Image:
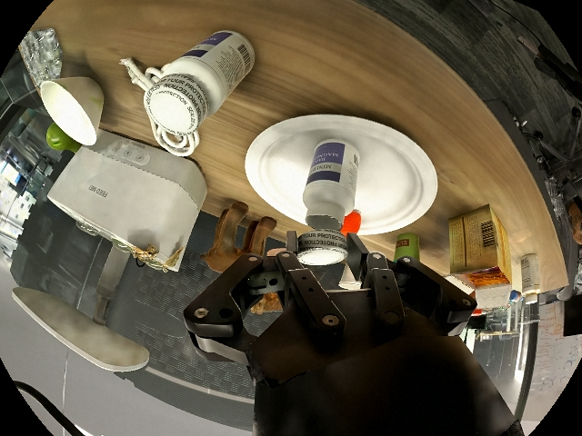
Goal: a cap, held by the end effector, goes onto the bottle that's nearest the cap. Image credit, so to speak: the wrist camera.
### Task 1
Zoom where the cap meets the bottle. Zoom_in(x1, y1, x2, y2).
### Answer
zoom_in(280, 190, 380, 290)
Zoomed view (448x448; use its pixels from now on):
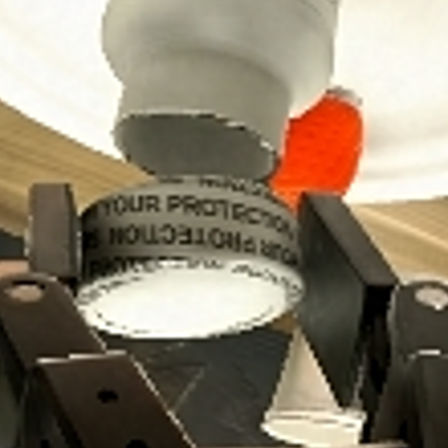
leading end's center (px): (182, 222)
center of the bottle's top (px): (195, 153)
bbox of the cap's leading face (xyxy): [71, 171, 293, 264]
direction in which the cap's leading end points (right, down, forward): [0.00, -0.87, 0.50]
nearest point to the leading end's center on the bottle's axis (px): (178, 230)
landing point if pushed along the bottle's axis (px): (199, 144)
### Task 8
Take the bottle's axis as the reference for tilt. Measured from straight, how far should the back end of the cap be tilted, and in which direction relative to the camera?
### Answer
3°, away from the camera
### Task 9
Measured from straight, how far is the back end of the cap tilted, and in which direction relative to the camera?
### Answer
3°, toward the camera
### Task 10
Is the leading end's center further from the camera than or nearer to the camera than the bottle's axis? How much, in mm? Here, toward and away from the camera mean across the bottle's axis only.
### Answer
4.0 mm nearer
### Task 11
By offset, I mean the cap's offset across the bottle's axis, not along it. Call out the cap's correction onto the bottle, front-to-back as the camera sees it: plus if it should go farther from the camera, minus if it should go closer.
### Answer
+4.0 mm
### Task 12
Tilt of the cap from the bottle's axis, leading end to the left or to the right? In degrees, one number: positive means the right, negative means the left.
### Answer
-15
